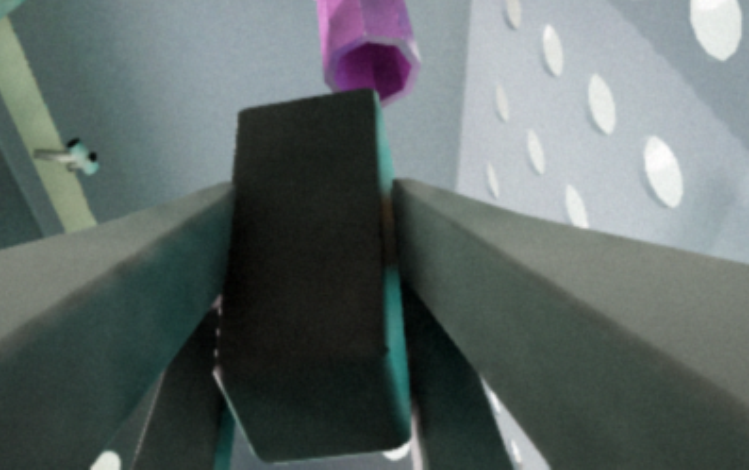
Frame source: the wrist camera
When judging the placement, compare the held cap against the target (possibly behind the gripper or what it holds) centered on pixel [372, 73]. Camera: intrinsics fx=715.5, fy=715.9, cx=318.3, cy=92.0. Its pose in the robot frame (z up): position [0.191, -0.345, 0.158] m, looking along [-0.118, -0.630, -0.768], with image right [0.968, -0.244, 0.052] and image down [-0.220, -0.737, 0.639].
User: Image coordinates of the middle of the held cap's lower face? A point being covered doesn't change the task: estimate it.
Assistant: (319, 154)
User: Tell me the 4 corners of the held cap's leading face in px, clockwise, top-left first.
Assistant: (234, 110), (376, 85), (398, 194), (270, 214)
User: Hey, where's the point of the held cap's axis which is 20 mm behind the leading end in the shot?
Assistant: (318, 259)
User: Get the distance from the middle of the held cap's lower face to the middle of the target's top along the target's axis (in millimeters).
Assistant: 14 mm
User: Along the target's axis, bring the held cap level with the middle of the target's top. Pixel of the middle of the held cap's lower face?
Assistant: (315, 90)
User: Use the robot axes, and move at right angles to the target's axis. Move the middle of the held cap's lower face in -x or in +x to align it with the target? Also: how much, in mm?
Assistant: +x, 9 mm
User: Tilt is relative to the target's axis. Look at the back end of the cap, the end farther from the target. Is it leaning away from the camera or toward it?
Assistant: Toward it
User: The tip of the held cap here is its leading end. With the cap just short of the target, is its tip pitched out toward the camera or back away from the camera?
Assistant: Back away from the camera
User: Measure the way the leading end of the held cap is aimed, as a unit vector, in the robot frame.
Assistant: [0.03, -0.12, -0.99]
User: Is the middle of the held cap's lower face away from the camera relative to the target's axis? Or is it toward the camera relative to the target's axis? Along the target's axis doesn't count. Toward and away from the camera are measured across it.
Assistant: away
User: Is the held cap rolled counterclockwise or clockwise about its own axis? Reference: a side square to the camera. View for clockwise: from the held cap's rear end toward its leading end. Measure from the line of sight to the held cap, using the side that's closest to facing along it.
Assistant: counterclockwise
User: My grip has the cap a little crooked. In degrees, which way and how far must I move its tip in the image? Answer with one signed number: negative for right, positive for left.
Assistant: 3°
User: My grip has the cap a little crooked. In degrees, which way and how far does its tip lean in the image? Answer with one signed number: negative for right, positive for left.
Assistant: -3°
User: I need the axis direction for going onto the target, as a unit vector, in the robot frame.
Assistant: [0.00, 0.00, -1.00]
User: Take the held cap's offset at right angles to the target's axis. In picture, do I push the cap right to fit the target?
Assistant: Yes
